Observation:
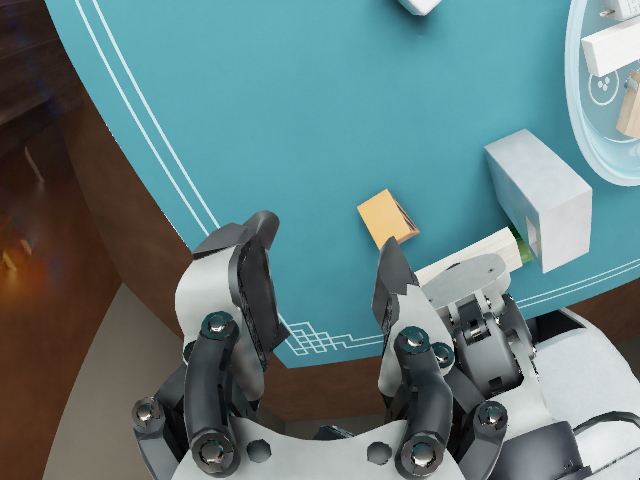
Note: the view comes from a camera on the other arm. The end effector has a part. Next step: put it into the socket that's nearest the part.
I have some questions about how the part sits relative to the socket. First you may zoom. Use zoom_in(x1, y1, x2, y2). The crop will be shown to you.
zoom_in(470, 180, 570, 280)
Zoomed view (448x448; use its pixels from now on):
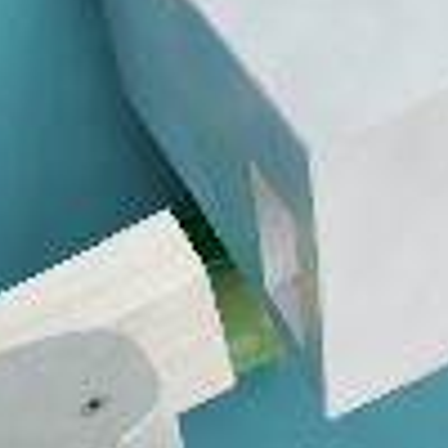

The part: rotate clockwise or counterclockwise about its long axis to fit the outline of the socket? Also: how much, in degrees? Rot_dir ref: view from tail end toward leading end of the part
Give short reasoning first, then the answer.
Across its leading end, its midline runs from (186, 267) to (222, 330)
Matched to the socket, that would run from (186, 267) to (222, 330)
So it's rolled about 0°
=> 0°

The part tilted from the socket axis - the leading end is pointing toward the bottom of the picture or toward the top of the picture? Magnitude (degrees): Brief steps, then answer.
Leading end at (204, 298)
10 mm back along its center line: (149, 326)
If it were straight, that would be at (148, 322)
The difference has a component of 3.5 px toward the bottom of the picture
At about 6.37 px/mm, that's 3.5 / 6.37 = 0.5 mm
Its tail end leans asin(0.5 / 10) = 3° that way, so its leading end points toward the top of the picture
=> up, 3°

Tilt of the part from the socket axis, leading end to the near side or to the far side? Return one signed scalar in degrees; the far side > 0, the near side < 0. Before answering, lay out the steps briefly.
If it were straight, the part would be seen about 79° from end-on
It's seen about 83° from end-on
Its tail end leans 83 - 79 = 4° to the far side, so its leading end points to the near side
=> -4

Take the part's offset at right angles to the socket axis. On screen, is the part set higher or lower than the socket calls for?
lower

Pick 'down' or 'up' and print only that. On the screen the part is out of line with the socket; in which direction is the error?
down
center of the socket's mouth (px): (278, 256)
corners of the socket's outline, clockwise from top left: (248, 156), (293, 221), (304, 351), (265, 287)
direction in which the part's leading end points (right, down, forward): [0.81, -0.44, -0.40]
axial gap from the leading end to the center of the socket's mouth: 14.6 mm
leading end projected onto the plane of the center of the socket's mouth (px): (283, 262)
